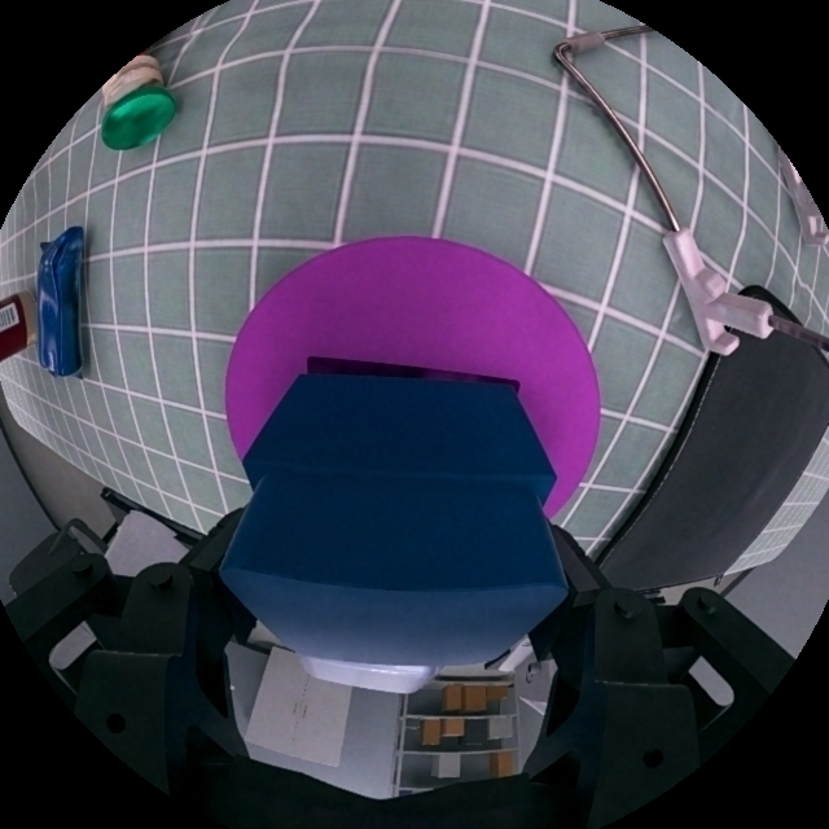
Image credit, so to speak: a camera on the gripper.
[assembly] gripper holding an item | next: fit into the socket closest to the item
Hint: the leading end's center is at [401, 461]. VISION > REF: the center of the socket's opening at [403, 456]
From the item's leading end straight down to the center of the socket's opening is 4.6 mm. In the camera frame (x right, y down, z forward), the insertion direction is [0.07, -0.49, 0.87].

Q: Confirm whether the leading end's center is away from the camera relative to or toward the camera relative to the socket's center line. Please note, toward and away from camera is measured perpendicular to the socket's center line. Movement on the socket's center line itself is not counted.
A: Toward

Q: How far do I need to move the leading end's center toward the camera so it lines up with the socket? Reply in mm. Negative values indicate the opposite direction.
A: -1.0

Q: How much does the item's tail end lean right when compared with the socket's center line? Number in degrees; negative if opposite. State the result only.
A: 4

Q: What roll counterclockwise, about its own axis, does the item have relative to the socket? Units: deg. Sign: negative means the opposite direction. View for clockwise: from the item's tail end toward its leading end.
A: 2

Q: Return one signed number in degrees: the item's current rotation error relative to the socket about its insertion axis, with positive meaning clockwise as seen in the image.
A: -2

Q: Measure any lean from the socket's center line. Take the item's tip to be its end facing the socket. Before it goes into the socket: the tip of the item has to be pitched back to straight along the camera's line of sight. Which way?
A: Away from the lens

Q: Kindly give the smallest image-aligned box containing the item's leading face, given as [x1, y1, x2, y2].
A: [296, 372, 513, 521]

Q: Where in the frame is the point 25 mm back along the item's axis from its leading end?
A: [397, 521]

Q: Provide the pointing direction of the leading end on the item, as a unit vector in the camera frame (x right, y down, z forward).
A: [0.01, -0.55, 0.84]

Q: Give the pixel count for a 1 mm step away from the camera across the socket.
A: 2.3

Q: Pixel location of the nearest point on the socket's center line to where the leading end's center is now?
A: [402, 464]

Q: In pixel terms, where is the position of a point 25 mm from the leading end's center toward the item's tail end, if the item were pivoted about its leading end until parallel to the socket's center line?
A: [391, 517]

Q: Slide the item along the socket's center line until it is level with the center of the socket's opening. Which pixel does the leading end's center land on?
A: [402, 453]
